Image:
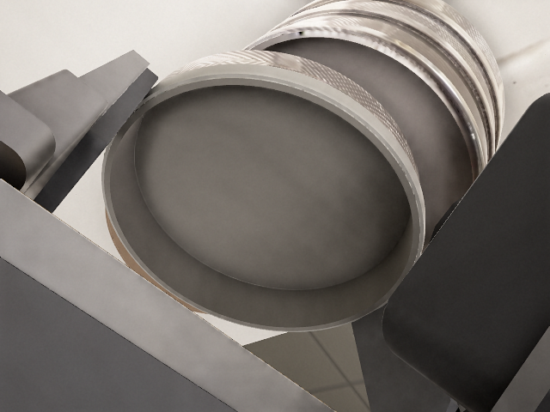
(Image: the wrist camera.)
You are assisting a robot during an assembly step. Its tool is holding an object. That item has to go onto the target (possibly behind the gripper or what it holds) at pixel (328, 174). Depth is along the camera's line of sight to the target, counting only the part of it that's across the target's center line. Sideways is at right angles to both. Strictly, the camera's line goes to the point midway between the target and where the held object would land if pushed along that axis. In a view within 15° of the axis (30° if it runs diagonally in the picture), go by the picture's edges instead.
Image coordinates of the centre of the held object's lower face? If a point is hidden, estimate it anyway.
(269, 188)
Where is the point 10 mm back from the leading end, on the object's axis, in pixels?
(259, 216)
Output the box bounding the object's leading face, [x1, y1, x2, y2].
[129, 48, 420, 291]
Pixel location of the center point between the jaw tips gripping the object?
(264, 204)
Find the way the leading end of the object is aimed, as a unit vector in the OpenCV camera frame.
[0.21, -0.62, 0.76]
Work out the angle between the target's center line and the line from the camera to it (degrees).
35 degrees
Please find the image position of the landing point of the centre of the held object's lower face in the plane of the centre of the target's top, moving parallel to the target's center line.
(288, 166)
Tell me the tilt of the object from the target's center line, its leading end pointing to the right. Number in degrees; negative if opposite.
-13
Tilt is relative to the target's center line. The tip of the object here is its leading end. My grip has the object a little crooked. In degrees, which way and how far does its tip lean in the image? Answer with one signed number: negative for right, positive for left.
13°
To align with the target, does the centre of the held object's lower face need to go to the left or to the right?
right
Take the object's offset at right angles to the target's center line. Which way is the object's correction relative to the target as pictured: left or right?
Right
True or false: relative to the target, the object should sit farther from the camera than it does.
False
